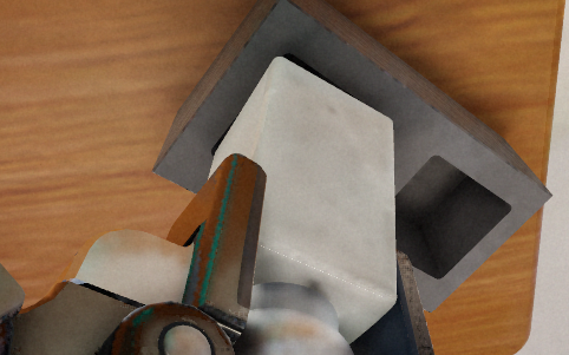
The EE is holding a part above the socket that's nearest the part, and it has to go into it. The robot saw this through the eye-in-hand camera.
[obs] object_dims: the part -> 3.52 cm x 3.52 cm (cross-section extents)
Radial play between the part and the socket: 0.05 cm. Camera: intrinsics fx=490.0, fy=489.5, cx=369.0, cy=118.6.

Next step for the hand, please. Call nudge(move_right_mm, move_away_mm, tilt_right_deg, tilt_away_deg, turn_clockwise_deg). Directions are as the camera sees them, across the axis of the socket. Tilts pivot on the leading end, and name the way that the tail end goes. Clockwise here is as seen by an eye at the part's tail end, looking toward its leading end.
nudge(-0.3, 2.3, 7, -4, 6)
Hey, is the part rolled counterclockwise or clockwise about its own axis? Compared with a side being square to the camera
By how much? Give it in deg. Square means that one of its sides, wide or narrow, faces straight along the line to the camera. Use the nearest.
clockwise, 24 degrees
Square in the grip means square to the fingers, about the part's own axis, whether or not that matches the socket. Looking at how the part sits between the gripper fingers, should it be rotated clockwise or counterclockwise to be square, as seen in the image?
Clockwise
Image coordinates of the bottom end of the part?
[303, 137]
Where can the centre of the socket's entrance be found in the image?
[302, 138]
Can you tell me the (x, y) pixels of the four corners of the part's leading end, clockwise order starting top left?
[277, 52], [395, 120], [325, 208], [213, 154]
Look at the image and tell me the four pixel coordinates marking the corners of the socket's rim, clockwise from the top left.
[286, 50], [393, 124], [315, 212], [208, 153]
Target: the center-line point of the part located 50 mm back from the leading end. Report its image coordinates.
[284, 288]
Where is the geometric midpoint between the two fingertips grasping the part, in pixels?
[294, 240]
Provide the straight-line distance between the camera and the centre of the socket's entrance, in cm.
13.6 cm
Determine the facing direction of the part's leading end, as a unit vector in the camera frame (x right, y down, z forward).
[-0.05, -0.50, 0.87]
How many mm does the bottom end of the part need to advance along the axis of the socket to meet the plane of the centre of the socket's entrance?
4.0 mm
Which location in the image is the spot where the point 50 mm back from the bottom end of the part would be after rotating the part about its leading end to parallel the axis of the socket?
[316, 272]
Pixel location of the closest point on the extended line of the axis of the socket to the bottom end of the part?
[303, 145]
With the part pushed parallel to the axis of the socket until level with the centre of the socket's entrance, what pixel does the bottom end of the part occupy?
[302, 130]
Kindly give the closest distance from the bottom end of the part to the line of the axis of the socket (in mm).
2.4 mm
